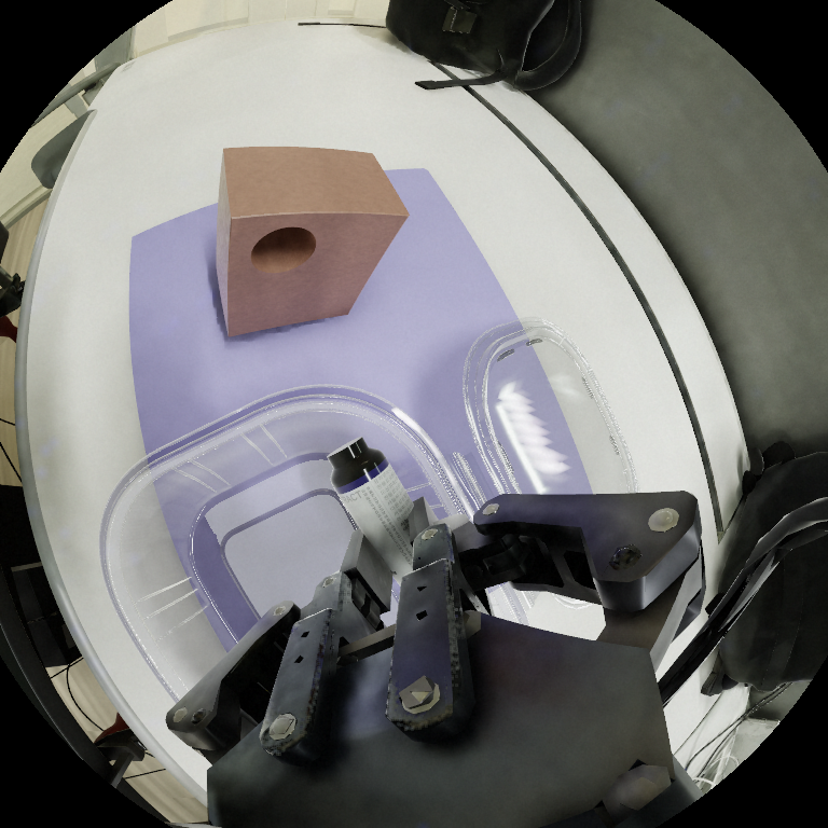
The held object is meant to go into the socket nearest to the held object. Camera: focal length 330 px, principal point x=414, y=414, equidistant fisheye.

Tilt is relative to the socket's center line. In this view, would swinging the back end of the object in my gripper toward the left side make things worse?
No
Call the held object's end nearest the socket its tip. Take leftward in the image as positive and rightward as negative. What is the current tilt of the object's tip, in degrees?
9°
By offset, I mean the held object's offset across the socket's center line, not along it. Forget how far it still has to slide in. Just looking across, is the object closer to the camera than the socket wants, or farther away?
farther away
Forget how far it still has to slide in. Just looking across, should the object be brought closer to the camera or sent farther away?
closer
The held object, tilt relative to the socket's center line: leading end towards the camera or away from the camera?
Towards
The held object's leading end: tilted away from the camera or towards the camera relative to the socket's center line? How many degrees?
Towards, 10°
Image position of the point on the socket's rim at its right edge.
x=316, y=241
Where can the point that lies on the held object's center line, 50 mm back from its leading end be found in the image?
x=407, y=548
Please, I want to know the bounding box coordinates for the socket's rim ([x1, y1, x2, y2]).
[251, 227, 316, 272]
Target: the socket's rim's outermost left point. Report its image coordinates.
x=251, y=262
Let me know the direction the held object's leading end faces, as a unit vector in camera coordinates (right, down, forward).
[-0.48, -0.87, -0.10]
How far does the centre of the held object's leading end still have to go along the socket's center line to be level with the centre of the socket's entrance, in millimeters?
79.5 mm
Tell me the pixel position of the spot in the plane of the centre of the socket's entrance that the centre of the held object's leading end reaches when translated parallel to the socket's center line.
x=287, y=280
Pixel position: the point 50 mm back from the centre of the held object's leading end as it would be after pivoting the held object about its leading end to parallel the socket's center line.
x=393, y=564
